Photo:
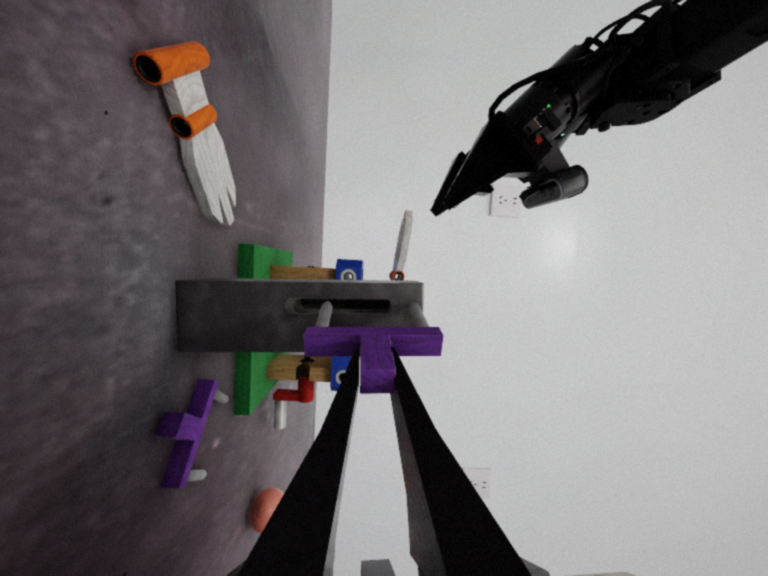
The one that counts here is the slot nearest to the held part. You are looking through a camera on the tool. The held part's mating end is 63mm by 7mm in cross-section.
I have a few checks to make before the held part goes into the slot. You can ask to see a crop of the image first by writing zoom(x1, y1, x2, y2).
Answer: zoom(190, 140, 500, 450)
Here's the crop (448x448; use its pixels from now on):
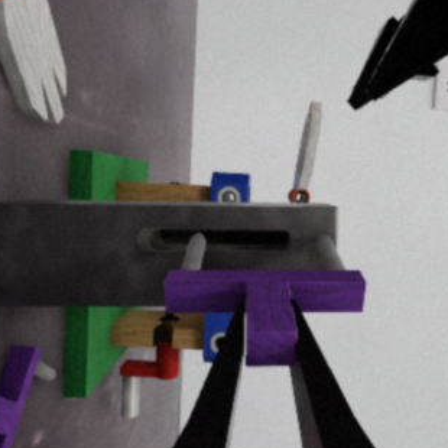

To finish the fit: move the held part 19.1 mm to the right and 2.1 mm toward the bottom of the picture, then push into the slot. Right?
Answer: No. That move goes the wrong way. Tilt the held part's rear end 2 degrees to the left and 16 degrees toward the top of the picture, pivoting on its leading end. Move the held part 19.1 mm to the left and 2.1 mm toward the bottom of the picture. Then slide it straight in.

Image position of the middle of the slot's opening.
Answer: (220, 240)

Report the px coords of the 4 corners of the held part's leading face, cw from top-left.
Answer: (195, 231), (325, 233), (325, 240), (195, 239)

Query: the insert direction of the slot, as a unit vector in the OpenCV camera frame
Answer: [-0.04, -0.07, 1.00]

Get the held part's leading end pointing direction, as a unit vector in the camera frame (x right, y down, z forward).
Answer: [-0.08, -0.35, 0.94]

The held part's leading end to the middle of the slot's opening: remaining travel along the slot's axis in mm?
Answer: Can't tell exactly from nearly end-on: about 0 to 12 mm. A side view would settle it.

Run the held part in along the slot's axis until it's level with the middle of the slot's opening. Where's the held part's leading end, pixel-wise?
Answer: (261, 235)
